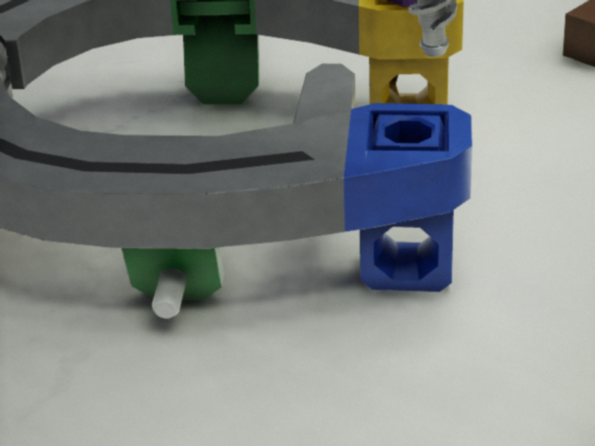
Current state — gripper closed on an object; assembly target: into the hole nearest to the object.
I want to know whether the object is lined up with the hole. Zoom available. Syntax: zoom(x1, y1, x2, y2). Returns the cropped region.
zoom(250, 0, 540, 290)
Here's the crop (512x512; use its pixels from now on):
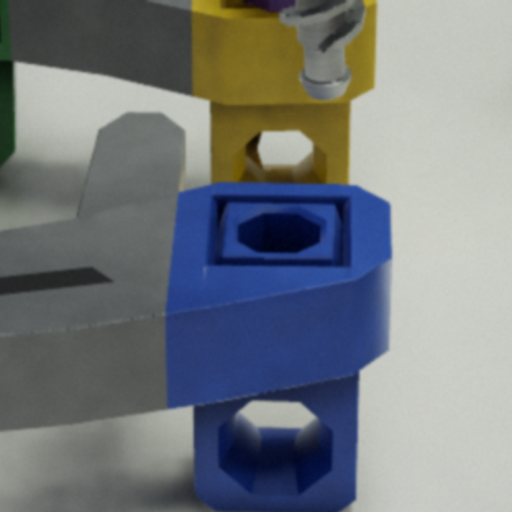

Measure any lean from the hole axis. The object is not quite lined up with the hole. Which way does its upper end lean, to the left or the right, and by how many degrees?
To the left, 3°

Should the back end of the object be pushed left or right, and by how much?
Right, 3°

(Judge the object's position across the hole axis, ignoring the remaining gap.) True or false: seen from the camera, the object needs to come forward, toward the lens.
False
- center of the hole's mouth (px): [278, 229]
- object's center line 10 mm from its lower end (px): [323, 26]
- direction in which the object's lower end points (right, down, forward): [0.10, 0.81, 0.58]
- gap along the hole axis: 2.52 cm
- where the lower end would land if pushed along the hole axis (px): [323, 253]
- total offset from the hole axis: 0.93 cm
